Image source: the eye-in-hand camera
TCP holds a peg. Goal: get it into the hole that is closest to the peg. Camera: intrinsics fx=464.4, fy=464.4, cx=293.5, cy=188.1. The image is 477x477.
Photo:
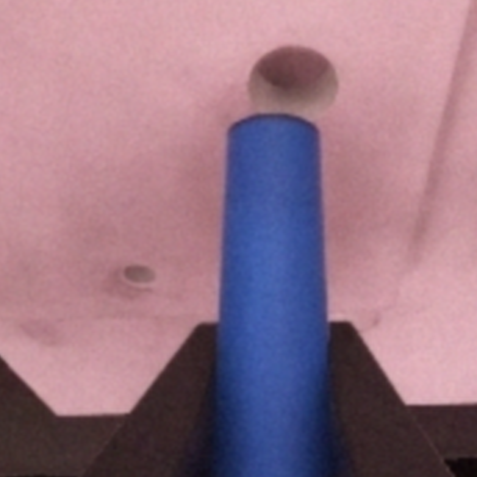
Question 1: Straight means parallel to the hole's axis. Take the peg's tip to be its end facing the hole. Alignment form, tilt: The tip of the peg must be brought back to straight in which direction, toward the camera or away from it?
The tip must be brought back 24.8° away from the camera.
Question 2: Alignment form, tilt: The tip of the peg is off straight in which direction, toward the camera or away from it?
The tip is off straight by 24.8° toward the camera.
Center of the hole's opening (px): (293, 88)
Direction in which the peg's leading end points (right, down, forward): [-0.02, -0.93, 0.36]
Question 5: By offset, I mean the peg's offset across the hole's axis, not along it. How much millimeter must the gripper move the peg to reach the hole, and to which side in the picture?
3.6 mm to the right
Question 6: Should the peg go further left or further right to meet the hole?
right
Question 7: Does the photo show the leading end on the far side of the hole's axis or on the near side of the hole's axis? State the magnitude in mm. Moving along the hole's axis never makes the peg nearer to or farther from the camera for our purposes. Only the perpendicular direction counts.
Near side, 0.2 mm
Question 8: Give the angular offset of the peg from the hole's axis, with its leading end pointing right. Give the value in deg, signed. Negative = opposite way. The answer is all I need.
+0.1
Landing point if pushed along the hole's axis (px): (274, 87)
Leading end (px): (273, 135)
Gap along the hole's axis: 15.1 mm
